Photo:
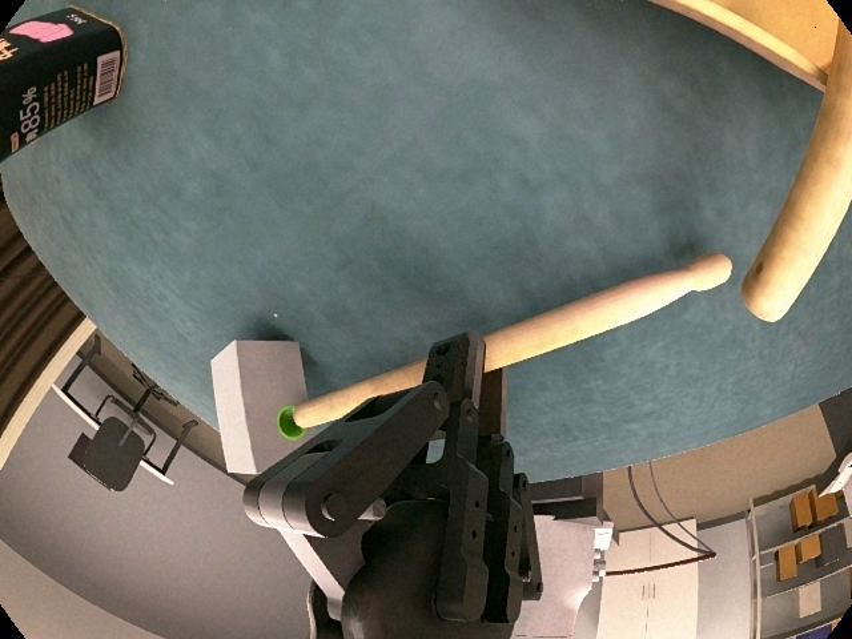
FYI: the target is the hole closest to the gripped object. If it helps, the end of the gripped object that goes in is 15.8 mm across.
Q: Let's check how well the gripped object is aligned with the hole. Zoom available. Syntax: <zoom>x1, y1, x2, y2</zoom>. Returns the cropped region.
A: <zoom>260, 370, 400, 510</zoom>
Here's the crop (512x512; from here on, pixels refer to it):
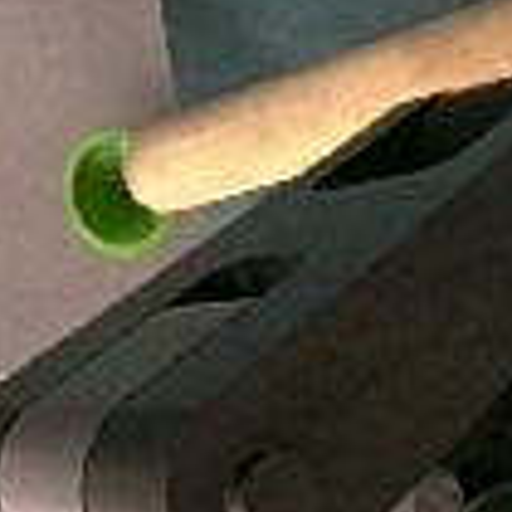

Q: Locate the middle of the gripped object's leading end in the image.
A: (149, 171)

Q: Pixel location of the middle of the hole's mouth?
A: (119, 192)

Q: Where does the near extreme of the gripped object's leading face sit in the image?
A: (118, 178)

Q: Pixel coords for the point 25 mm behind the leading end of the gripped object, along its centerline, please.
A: (242, 143)

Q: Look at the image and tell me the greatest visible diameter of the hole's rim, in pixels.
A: 108

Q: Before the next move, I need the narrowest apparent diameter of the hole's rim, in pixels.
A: 90

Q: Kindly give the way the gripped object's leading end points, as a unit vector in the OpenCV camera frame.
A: [-0.83, 0.35, 0.44]

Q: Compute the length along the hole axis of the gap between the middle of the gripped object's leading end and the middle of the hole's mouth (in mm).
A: 2.5

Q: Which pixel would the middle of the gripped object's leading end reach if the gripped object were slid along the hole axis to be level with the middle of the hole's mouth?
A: (142, 173)

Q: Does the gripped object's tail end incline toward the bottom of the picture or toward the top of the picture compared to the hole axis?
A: up

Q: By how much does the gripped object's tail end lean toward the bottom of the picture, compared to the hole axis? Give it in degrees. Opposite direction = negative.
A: -2

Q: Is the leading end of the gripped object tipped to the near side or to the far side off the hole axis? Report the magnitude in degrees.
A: 8 degrees to the near side

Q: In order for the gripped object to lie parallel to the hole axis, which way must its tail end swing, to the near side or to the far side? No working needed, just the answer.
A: near side

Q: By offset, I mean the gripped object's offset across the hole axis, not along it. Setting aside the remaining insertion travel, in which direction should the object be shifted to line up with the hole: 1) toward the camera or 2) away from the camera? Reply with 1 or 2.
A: 1

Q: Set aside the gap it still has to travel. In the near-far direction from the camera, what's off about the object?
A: It's too far from the camera.

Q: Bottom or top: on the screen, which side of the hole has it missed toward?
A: top

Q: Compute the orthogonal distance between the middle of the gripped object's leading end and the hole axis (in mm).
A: 6.1
